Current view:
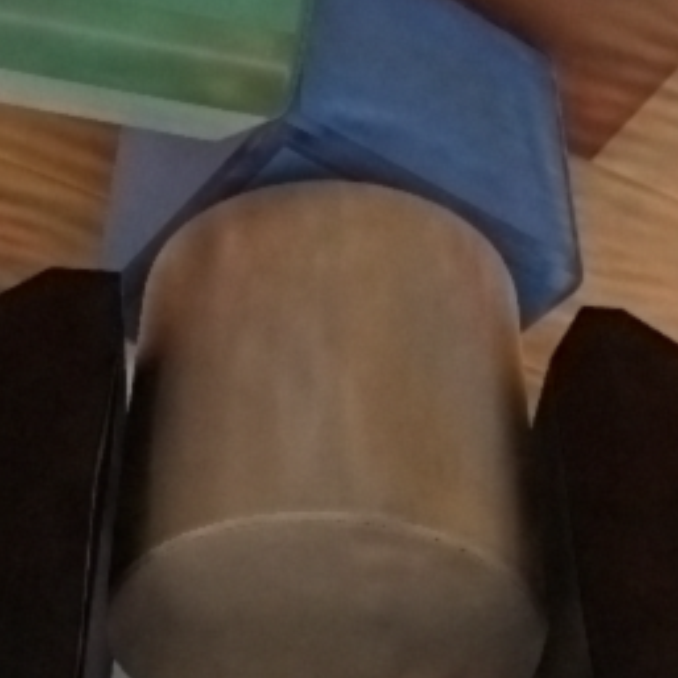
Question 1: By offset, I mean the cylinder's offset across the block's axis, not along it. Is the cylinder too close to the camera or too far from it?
Too close
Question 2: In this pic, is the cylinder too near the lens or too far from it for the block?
Too near
